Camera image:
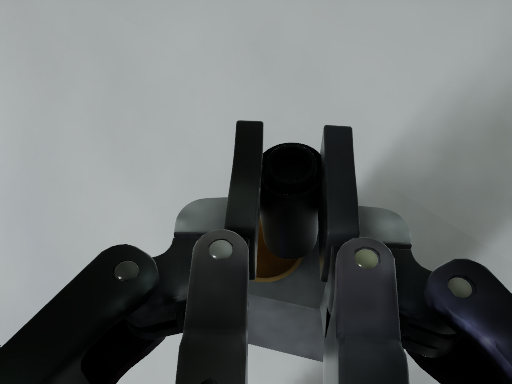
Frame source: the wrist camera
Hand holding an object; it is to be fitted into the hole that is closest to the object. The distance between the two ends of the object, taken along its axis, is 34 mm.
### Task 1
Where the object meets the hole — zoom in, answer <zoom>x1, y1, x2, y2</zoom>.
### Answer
<zoom>190, 130, 380, 320</zoom>
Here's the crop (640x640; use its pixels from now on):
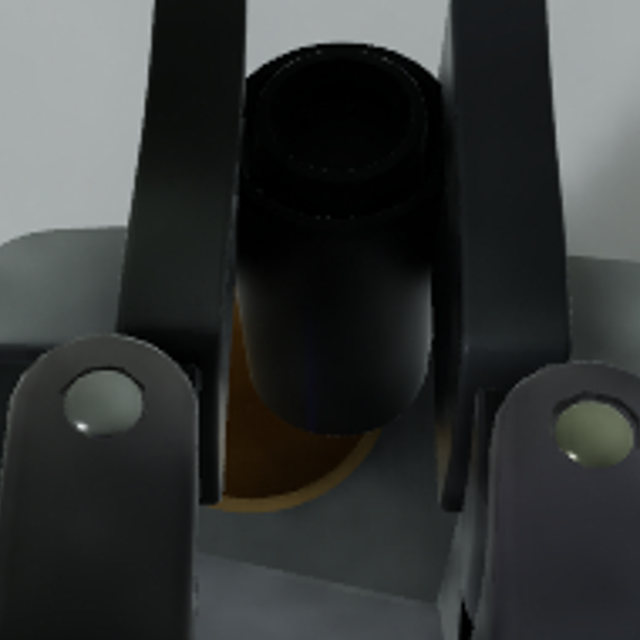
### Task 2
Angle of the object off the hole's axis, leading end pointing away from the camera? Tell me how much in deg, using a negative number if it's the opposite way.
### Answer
-2
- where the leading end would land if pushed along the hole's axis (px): [340, 381]
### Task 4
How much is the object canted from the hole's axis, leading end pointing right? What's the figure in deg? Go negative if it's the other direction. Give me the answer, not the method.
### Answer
-7
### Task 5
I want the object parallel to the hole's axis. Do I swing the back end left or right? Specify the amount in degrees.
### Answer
left, 7°
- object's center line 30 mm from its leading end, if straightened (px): [302, 161]
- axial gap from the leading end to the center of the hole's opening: 3.5 mm
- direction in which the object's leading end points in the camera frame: [0.04, 0.64, 0.77]
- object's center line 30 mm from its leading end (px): [341, 142]
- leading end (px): [337, 361]
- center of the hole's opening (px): [260, 390]
